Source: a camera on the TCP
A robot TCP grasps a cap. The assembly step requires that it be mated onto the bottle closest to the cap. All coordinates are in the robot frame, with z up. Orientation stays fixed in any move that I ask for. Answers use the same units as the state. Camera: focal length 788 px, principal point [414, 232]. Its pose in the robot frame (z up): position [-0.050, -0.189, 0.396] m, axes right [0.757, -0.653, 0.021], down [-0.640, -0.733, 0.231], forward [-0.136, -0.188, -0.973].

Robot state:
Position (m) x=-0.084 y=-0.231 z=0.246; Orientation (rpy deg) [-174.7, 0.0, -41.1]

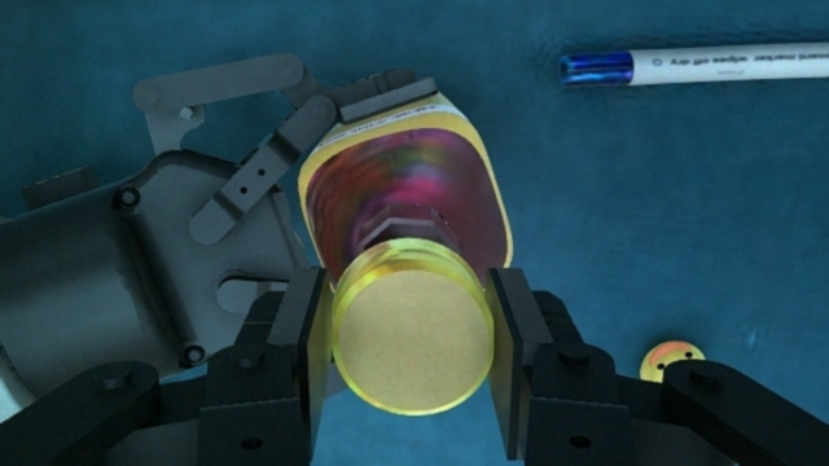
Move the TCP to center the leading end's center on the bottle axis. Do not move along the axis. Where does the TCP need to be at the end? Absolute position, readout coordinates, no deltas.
x=-0.082 y=-0.229 z=0.246
